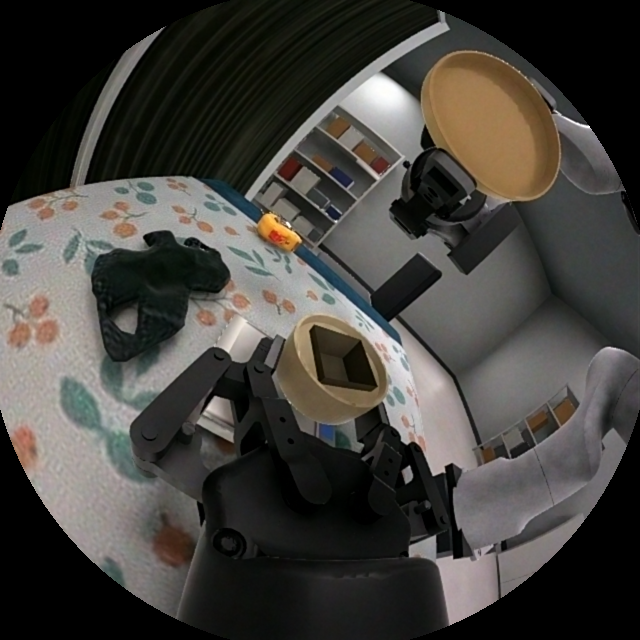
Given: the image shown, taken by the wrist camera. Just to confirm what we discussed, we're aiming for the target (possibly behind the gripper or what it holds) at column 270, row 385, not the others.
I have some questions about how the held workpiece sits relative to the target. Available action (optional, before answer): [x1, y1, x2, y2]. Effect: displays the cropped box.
[80, 280, 350, 550]
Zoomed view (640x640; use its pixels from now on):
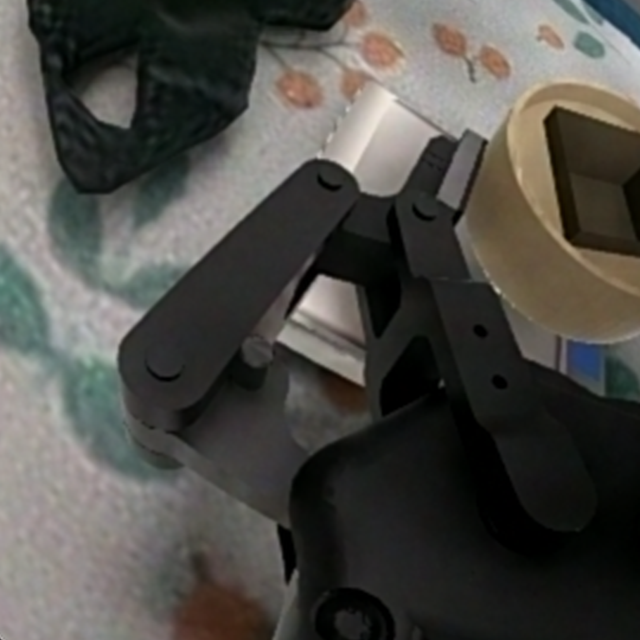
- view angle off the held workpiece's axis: 47.2 degrees
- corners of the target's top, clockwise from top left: (368, 75), (577, 214), (563, 443), (240, 296)
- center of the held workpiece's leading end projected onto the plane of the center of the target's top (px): (490, 294)

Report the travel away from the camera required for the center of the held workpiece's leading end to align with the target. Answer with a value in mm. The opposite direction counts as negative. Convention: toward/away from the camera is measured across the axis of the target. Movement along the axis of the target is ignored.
-1
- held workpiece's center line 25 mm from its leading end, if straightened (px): (634, 190)

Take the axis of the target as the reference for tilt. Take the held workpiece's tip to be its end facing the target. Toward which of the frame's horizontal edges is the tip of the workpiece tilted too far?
Toward the bottom edge

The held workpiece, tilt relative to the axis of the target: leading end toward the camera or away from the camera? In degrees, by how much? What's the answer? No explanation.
away, 6.2 degrees

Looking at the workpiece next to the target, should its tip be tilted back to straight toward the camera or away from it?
Its tip should be tilted back toward the camera.
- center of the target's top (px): (450, 249)
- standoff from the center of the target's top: 39 mm

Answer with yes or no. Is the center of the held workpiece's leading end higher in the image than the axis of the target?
no
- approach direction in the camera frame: [-0.65, 0.61, 0.45]
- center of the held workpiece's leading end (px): (570, 237)
